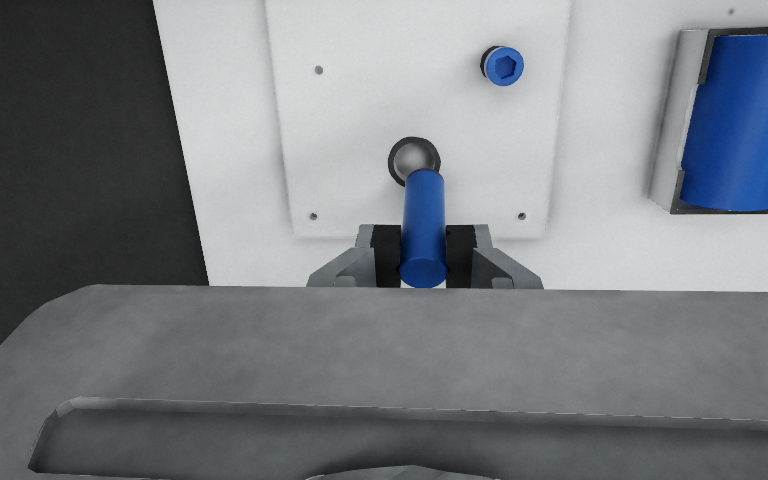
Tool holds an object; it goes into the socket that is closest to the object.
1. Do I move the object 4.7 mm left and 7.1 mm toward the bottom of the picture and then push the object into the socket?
Not yet. That move goes the wrong way. Tilt the object's tail end 20.2° toward the top of the picture, pivoting on its leading end. Move the object 4.7 mm left and 7.1 mm toward the top of the picture. Then slide it straight in.
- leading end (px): (424, 183)
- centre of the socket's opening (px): (414, 163)
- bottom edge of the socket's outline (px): (413, 183)
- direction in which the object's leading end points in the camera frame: [0.08, -0.68, 0.73]
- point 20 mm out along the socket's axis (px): (412, 176)
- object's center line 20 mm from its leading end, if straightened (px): (424, 198)
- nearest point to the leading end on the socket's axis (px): (413, 166)
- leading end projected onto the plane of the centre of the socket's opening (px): (424, 180)
